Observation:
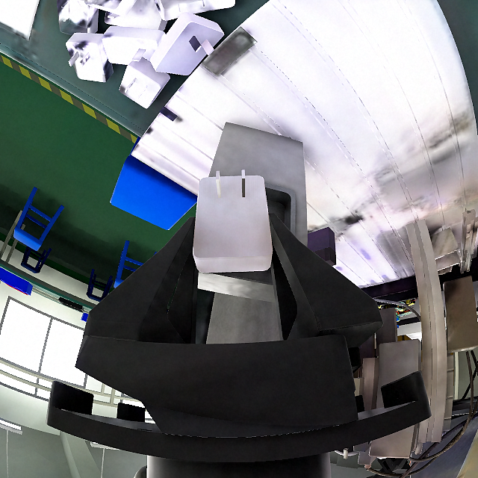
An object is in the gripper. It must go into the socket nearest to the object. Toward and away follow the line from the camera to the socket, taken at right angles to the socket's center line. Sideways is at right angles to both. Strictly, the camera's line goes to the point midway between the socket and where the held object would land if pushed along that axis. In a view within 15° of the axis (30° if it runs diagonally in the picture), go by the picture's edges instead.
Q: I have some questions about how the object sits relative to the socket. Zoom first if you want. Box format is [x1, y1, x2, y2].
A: [50, 80, 330, 360]
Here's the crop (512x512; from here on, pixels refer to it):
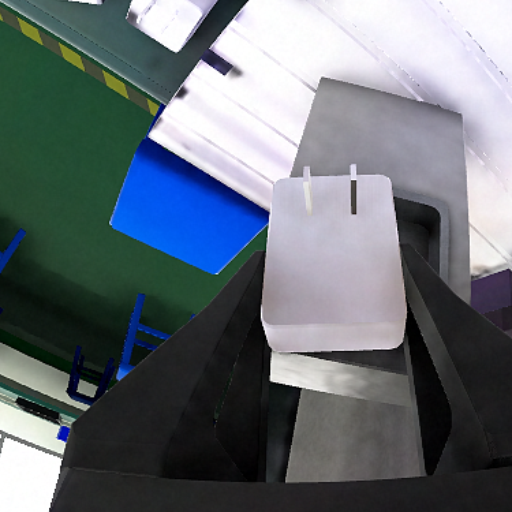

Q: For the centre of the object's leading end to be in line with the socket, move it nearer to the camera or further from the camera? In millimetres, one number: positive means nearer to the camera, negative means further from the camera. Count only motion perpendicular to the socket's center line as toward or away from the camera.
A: -20

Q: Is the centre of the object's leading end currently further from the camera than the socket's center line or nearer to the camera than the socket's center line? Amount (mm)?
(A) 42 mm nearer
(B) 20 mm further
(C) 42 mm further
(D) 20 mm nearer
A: D

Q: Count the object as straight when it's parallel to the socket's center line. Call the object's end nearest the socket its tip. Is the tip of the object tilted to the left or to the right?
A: The tip is tilted to the right.

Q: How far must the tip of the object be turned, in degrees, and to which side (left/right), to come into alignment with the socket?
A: 12.8 degrees, left

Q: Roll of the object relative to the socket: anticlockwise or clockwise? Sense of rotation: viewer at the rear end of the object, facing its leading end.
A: anticlockwise

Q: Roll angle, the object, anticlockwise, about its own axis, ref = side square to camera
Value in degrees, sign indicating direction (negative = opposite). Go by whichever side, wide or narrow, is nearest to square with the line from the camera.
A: -2.4

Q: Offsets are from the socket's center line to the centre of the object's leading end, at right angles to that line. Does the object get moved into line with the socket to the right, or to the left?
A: right

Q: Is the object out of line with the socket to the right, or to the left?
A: left

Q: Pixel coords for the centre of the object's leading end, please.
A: x=334, y=270

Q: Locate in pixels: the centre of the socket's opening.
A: x=384, y=256

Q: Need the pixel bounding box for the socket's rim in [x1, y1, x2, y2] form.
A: [311, 182, 440, 344]

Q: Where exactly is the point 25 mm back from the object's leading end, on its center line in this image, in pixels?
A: x=330, y=214

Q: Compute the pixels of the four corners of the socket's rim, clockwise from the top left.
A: x=337, y=182, x=440, y=208, x=436, y=344, x=311, y=318

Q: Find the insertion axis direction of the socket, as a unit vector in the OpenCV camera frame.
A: [-0.19, 0.46, 0.86]

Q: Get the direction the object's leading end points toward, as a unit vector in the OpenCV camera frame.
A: [0.02, 0.53, 0.85]

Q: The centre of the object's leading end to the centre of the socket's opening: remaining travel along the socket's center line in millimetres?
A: 11 mm

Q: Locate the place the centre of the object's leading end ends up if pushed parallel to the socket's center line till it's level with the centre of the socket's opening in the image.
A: x=328, y=286

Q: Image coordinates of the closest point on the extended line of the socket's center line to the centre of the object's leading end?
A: x=392, y=239
